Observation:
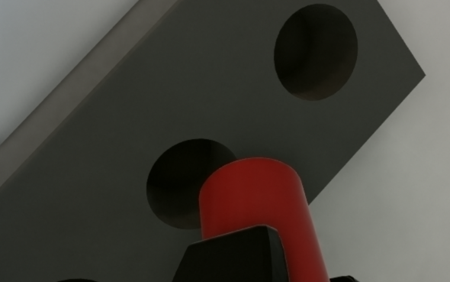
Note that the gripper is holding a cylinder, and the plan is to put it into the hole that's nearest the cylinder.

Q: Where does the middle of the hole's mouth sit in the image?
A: (196, 185)
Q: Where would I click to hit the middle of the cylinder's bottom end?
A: (250, 191)
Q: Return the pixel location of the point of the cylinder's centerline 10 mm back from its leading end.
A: (256, 221)
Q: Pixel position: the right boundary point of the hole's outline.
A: (242, 177)
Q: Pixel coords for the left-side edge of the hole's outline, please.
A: (146, 194)
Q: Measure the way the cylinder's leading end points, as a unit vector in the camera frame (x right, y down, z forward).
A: [-0.20, -0.71, 0.67]
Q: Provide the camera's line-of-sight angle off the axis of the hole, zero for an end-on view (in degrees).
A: 27 degrees
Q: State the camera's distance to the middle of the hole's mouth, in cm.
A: 14.1 cm
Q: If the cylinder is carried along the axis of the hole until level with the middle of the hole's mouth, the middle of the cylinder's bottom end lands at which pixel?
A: (228, 167)
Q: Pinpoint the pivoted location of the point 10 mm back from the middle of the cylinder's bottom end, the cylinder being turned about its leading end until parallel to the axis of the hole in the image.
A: (265, 207)
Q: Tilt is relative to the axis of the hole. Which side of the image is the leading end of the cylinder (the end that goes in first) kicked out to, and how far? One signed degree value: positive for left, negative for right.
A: -12°
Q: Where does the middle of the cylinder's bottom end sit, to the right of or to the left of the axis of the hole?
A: right
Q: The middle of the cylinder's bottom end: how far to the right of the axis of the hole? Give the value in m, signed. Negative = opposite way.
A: +0.0099
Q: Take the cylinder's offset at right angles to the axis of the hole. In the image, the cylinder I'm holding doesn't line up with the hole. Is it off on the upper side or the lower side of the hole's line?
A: upper
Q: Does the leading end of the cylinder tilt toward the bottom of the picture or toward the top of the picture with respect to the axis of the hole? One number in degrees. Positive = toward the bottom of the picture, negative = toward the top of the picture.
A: -24
